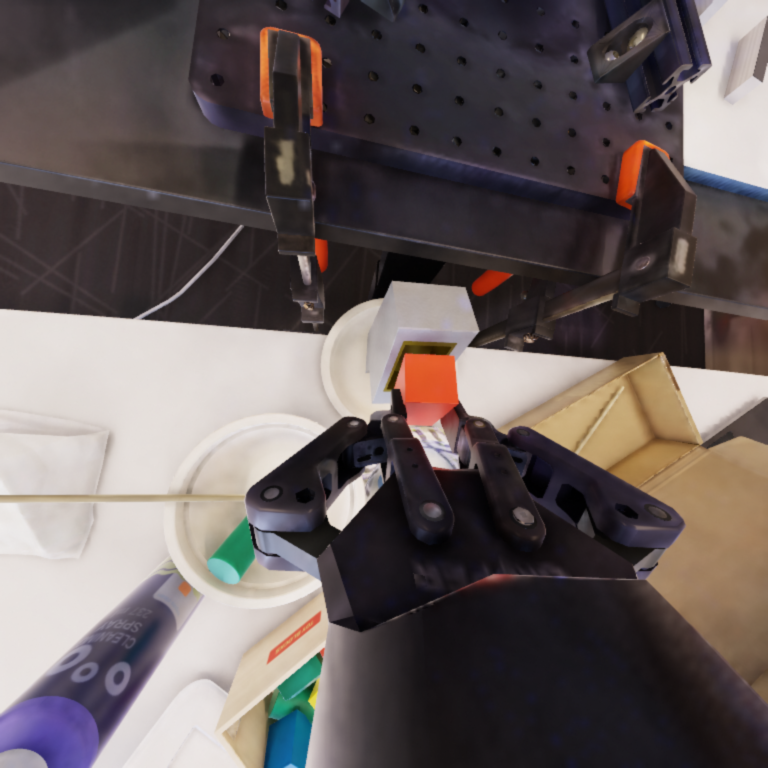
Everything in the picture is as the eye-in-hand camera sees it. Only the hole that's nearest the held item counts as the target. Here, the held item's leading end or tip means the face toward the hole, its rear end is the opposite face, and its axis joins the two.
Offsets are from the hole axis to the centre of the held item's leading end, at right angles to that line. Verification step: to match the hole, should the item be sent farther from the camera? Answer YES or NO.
YES
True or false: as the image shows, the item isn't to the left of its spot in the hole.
True
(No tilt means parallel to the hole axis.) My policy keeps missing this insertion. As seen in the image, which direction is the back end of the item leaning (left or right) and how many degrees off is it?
Left, 7 degrees
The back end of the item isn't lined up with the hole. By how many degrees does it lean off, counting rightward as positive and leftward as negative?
-7°
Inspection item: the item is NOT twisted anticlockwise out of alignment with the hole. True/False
False
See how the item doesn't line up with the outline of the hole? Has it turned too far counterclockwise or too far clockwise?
counterclockwise
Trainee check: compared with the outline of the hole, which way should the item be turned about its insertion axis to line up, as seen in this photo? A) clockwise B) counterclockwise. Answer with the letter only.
A
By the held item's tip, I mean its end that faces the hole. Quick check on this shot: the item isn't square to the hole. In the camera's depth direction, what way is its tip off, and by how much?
Toward the camera, 5°
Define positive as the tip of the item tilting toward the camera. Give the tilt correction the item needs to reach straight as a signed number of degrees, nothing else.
-5
